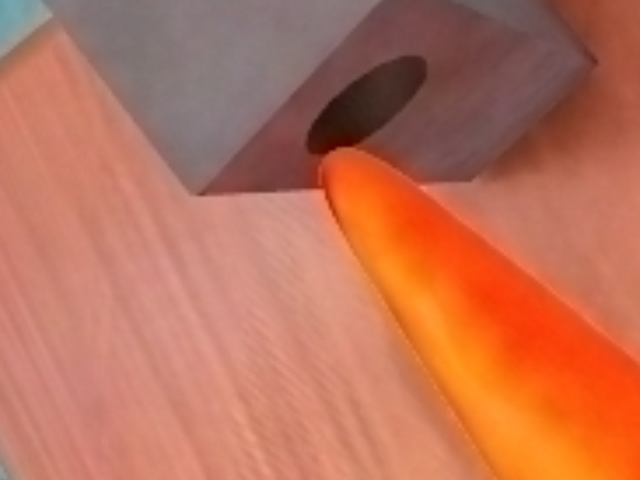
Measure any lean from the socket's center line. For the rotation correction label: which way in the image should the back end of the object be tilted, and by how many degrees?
Left, 4°
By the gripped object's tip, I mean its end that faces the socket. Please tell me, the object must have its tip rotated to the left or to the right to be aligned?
To the right.
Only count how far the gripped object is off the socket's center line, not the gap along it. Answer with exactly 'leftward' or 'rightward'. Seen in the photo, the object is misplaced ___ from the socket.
leftward
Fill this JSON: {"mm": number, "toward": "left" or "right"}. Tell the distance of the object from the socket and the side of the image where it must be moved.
{"mm": 8, "toward": "right"}
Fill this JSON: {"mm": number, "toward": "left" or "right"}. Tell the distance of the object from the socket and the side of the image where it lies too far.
{"mm": 8, "toward": "left"}
